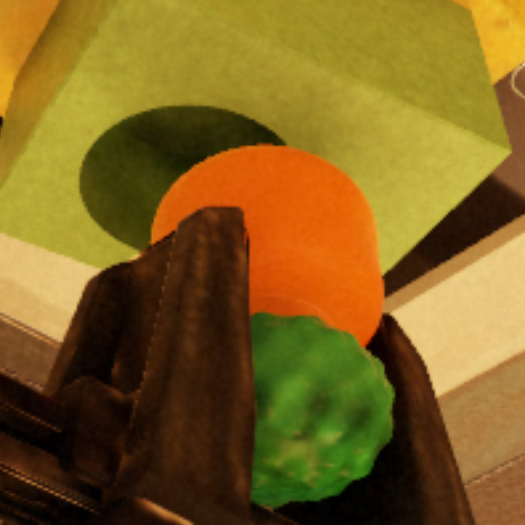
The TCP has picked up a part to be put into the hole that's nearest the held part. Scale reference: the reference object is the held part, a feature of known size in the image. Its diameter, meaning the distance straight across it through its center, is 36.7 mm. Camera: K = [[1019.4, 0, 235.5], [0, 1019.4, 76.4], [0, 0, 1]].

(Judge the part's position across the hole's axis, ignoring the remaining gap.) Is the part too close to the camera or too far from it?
Too close
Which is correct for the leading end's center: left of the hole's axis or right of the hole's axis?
right
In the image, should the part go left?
Yes
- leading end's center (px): (263, 214)
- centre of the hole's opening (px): (191, 189)
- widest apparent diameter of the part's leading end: 200 px
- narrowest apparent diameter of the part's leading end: 139 px
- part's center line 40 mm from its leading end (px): (268, 427)
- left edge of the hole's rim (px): (78, 187)
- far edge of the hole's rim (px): (192, 262)
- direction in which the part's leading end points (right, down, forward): [0.00, -0.63, 0.78]
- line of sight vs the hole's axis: 46°
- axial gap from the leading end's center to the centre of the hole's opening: 11.1 mm
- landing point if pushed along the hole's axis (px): (262, 167)
